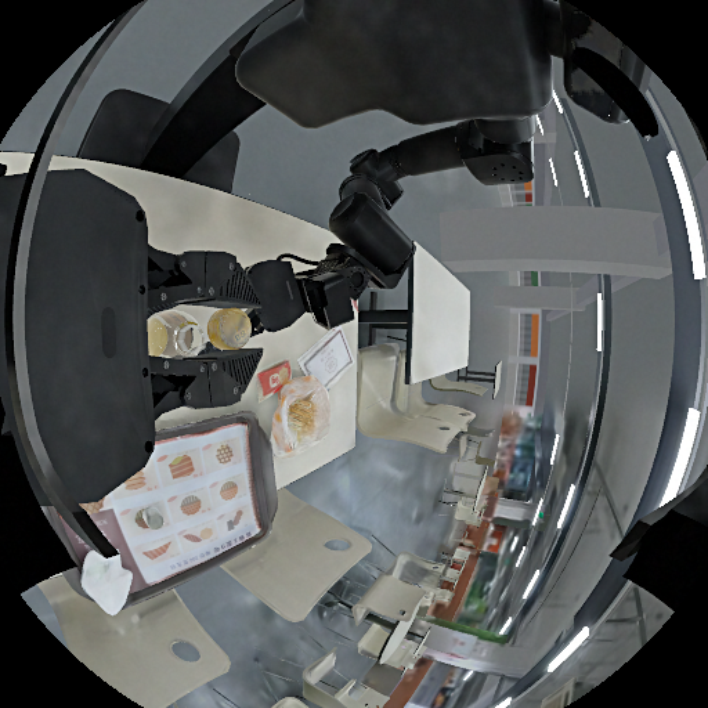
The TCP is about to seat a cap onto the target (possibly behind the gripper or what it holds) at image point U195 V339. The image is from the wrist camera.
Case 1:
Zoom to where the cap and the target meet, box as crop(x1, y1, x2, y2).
crop(150, 250, 290, 390)
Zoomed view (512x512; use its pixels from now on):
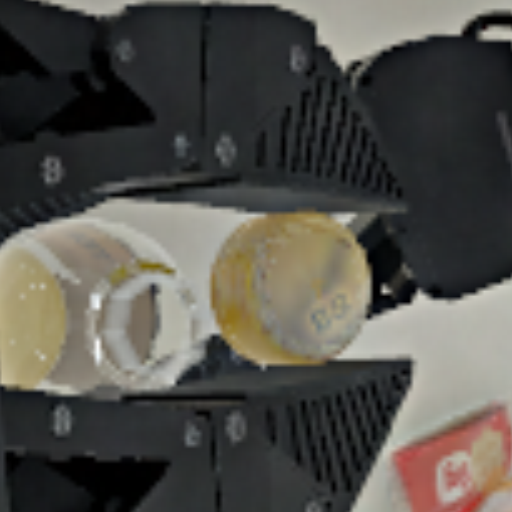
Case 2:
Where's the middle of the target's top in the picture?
[166, 325]
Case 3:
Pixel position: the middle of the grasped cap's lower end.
[270, 289]
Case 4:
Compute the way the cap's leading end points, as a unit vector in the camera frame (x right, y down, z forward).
[-0.85, -0.04, 0.52]
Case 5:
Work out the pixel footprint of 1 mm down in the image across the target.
4.3
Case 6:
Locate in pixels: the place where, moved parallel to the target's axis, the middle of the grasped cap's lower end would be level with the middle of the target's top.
[186, 294]
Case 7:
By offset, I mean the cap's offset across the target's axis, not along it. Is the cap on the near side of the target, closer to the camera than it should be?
No
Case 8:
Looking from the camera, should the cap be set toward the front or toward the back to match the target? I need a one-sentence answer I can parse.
It should be set toward the front.
